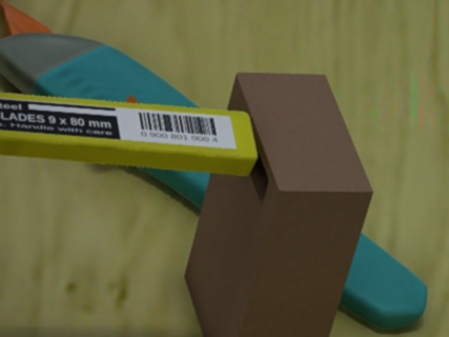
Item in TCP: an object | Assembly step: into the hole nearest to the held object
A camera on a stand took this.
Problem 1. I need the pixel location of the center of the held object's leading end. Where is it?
(250, 144)
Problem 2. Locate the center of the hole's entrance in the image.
(257, 172)
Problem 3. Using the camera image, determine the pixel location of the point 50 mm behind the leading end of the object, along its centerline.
(69, 129)
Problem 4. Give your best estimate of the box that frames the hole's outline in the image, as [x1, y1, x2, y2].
[246, 137, 269, 207]
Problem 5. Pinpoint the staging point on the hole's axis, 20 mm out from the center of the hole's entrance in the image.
(186, 171)
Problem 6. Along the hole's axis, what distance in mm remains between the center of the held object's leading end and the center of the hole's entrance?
3 mm
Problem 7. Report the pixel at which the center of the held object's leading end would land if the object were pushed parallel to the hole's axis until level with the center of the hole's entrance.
(261, 144)
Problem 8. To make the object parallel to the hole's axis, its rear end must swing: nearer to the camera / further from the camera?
further
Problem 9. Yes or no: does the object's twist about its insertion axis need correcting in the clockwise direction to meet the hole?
No
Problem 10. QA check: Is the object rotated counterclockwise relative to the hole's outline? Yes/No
No
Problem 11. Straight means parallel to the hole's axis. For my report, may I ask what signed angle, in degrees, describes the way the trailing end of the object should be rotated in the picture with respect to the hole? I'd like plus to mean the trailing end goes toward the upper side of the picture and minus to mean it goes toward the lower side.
-3.5°
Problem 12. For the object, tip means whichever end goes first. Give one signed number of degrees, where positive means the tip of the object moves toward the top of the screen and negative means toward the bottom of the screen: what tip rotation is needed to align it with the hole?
3.5
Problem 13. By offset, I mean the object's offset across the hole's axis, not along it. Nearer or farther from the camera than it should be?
nearer
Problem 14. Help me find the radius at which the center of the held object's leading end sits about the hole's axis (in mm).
8 mm
